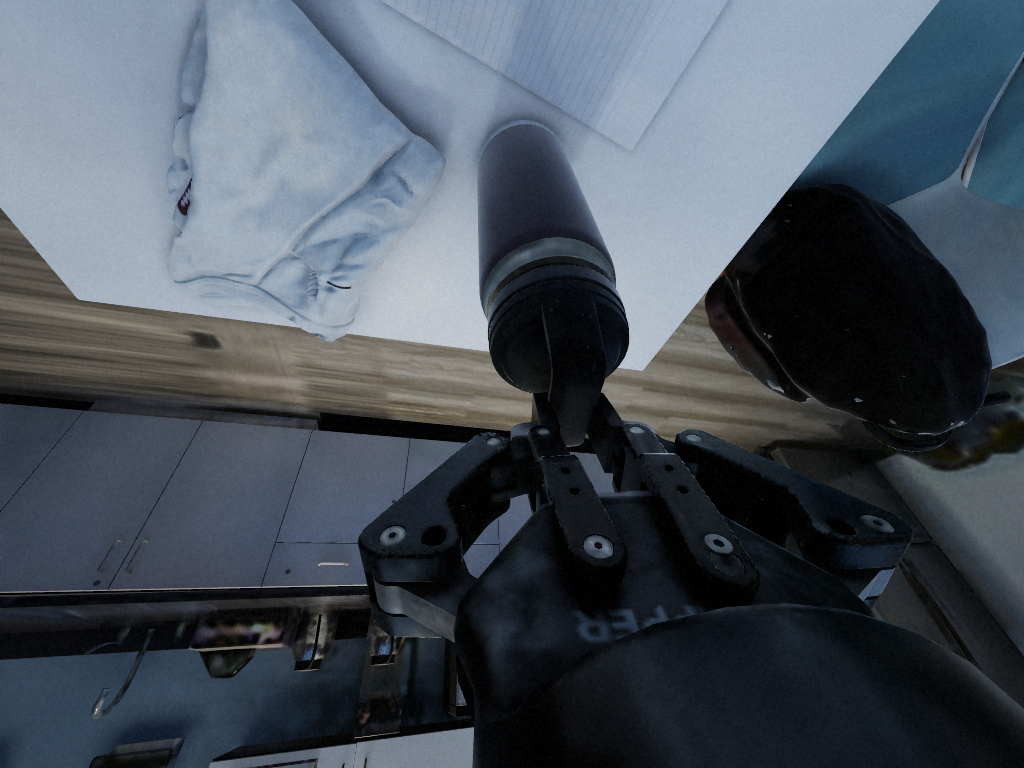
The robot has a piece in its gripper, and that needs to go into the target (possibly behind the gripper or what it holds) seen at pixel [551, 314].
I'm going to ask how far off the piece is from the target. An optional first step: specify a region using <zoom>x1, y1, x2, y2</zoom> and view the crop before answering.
<zoom>410, 200, 680, 470</zoom>
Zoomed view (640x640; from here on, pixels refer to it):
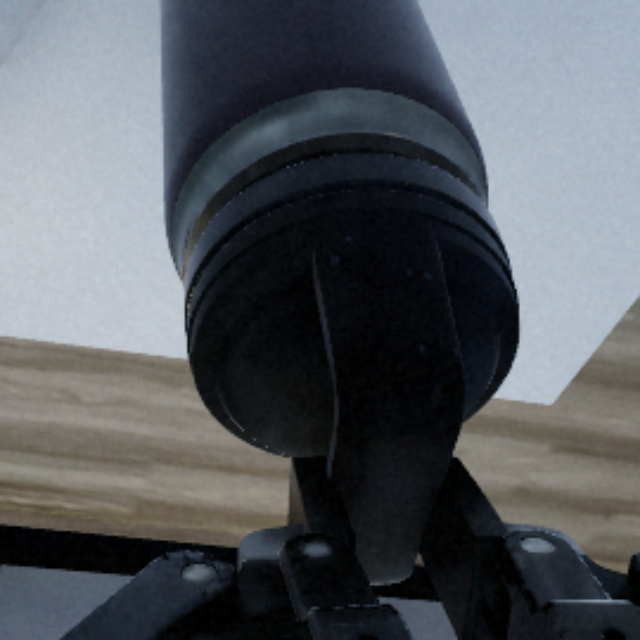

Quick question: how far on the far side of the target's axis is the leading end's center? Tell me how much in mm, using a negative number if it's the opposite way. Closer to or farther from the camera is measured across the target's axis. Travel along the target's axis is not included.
-1

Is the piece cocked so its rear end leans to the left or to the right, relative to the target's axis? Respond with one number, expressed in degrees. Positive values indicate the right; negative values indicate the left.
-2

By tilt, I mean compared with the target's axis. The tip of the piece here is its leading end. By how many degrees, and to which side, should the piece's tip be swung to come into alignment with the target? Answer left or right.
2 degrees, left

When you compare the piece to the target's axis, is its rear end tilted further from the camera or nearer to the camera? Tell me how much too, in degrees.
nearer, 1 deg
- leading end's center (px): (338, 271)
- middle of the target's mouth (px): (335, 270)
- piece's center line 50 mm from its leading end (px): (364, 424)
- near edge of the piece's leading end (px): (314, 152)
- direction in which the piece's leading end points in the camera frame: [-0.04, -0.78, 0.63]
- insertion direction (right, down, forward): [-0.07, -0.78, 0.62]
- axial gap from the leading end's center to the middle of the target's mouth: 2 mm
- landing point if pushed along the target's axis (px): (337, 266)
